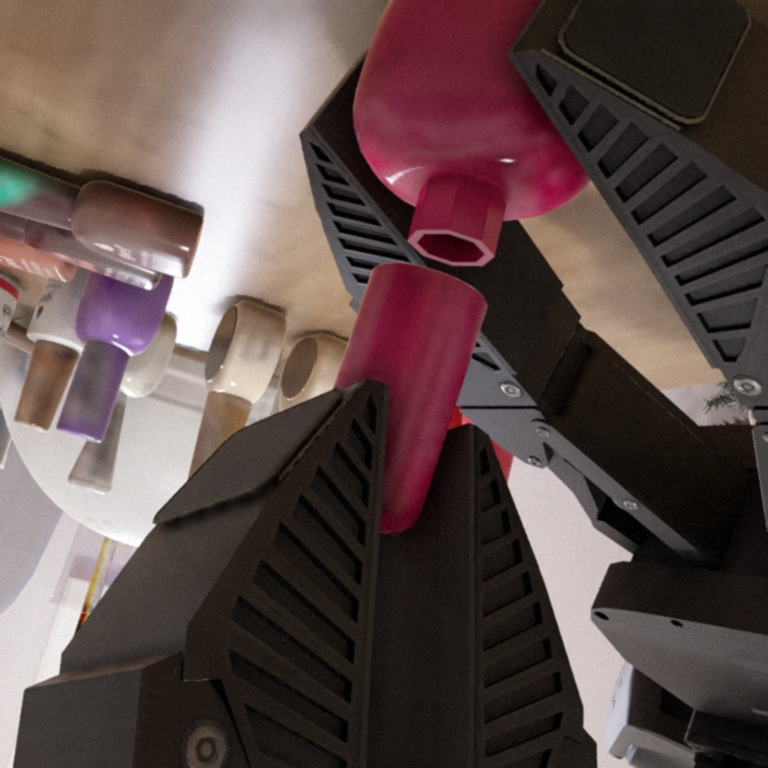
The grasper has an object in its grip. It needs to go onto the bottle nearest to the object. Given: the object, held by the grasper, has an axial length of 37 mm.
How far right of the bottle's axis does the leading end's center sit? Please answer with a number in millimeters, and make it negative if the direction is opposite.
-1.6

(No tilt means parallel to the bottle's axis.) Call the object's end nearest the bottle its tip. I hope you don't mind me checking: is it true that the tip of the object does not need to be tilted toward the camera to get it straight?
Yes

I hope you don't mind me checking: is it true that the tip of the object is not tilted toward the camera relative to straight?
No

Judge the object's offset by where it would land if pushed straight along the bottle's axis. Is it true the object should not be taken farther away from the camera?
No

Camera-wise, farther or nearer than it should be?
Nearer

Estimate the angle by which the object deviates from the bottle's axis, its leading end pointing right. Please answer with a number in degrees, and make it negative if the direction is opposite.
4
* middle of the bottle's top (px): (450, 248)
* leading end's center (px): (430, 285)
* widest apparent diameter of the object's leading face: 121 px
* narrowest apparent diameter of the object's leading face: 33 px
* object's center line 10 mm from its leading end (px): (410, 348)
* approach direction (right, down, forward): [0.24, -0.94, 0.23]
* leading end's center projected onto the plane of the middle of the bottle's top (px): (442, 240)
